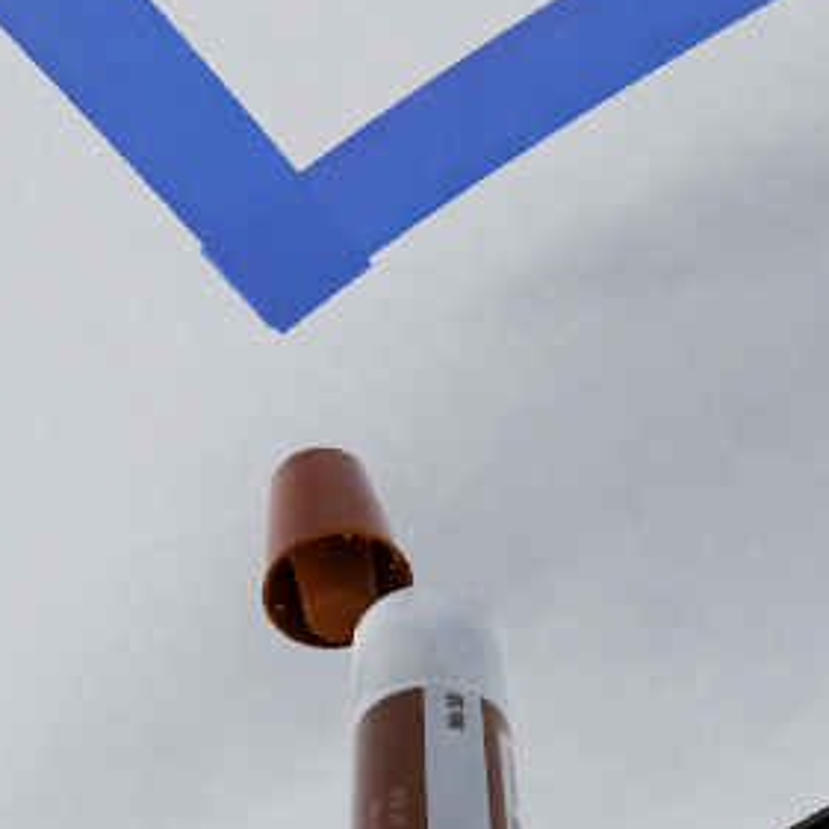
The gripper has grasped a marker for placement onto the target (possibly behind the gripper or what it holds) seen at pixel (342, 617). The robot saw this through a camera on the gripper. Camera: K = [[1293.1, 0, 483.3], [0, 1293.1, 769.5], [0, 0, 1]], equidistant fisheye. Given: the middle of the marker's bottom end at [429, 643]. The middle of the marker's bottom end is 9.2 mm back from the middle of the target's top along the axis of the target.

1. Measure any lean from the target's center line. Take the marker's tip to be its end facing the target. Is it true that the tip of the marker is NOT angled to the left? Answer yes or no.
yes
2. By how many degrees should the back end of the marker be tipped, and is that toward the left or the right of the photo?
8°, toward the right.
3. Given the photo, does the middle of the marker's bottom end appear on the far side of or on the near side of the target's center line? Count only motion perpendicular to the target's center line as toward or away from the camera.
Near side
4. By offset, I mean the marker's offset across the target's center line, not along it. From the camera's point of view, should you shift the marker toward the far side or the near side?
The far side
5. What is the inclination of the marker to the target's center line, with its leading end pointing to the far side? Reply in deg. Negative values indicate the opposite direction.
3
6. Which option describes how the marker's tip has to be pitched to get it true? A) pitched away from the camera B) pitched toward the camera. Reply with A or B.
B
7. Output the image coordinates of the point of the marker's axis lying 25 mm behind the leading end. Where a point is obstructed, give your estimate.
[434, 799]
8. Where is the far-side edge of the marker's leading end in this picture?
[439, 699]
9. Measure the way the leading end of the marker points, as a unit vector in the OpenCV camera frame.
[-0.05, -0.71, 0.70]
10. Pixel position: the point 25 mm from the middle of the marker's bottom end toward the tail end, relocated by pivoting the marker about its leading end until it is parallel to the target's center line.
[470, 800]
